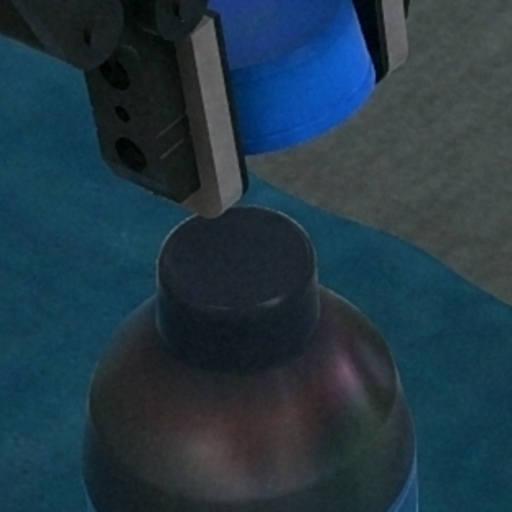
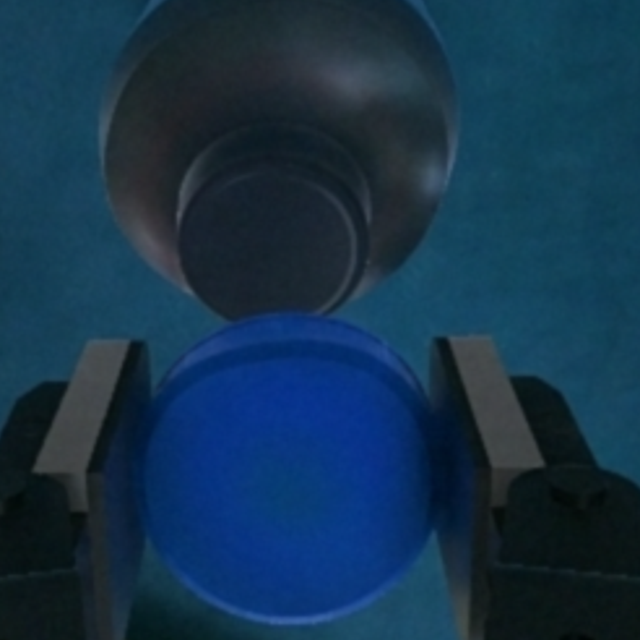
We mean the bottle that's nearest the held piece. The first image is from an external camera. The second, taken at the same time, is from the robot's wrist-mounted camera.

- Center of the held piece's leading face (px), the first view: [272, 99]
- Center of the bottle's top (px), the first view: [236, 254]
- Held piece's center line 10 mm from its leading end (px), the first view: [256, 46]
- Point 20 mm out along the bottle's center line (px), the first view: [231, 168]
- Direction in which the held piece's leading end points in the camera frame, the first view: [0.28, 0.82, 0.50]
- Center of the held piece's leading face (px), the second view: [289, 446]
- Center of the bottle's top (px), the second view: [274, 252]
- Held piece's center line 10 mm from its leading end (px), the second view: [290, 470]
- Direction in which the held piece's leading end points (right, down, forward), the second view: [-0.02, -0.16, 0.99]
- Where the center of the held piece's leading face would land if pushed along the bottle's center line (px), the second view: [288, 302]
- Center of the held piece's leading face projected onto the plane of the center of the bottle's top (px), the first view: [278, 268]

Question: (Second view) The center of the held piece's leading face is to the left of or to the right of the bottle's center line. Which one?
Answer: Right

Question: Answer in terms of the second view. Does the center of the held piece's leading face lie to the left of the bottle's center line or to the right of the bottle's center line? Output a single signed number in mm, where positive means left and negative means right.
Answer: -2.1

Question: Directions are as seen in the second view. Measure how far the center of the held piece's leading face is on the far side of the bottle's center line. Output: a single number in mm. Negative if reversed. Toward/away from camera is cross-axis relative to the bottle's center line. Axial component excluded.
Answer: 7.8

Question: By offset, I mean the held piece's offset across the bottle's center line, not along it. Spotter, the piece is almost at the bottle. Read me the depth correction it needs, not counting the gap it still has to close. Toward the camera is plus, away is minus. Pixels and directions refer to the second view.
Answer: +7.8 mm

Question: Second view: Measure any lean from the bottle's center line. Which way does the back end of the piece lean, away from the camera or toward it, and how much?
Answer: Toward the camera, 17 degrees.

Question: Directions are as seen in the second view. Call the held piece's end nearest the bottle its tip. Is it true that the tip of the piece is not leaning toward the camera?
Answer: Yes

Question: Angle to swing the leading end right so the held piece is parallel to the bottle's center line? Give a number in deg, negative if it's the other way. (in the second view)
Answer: 0

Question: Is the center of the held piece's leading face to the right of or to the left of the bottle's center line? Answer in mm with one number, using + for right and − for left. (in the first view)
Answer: 7.2

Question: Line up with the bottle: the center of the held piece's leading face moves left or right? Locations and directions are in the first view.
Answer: Left
